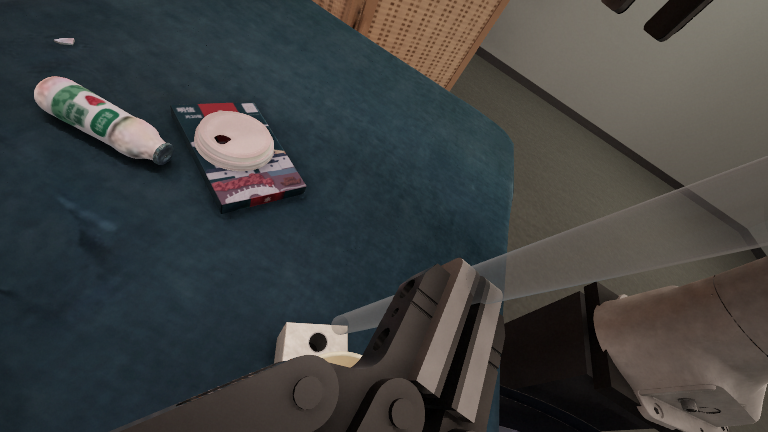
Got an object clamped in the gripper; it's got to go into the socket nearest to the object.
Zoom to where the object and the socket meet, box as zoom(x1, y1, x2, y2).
zoom(280, 280, 410, 410)
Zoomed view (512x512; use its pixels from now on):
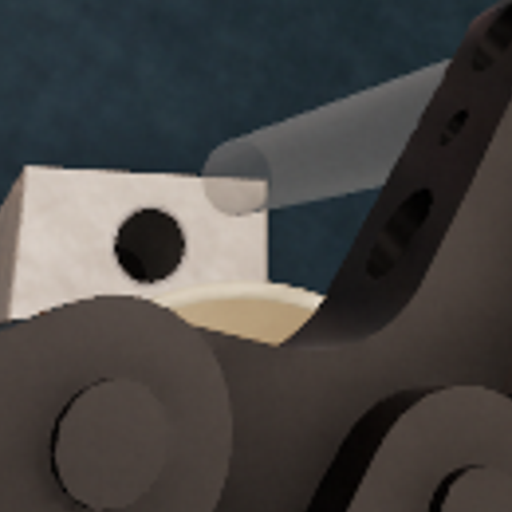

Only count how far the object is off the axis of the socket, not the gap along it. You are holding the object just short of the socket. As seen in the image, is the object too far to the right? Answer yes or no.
No

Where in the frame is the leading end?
(237, 177)

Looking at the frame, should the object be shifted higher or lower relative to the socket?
Higher

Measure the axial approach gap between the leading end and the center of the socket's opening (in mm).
71.3 mm

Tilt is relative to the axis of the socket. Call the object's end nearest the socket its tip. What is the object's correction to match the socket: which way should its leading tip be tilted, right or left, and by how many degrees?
Right, 2.2 degrees

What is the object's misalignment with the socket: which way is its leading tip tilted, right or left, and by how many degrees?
Left, 2.2 degrees

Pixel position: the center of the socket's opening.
(150, 245)

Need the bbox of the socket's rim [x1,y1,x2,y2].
[114, 208, 184, 282]

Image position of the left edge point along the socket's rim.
(114, 240)

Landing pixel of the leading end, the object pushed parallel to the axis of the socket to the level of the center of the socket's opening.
(125, 286)

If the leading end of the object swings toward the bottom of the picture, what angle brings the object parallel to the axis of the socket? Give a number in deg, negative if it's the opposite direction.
11.1

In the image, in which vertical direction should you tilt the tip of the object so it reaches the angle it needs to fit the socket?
Down

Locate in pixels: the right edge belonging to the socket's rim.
(184, 249)

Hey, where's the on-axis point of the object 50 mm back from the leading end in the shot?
(370, 139)

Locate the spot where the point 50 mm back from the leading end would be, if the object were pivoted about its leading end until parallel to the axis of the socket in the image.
(360, 57)
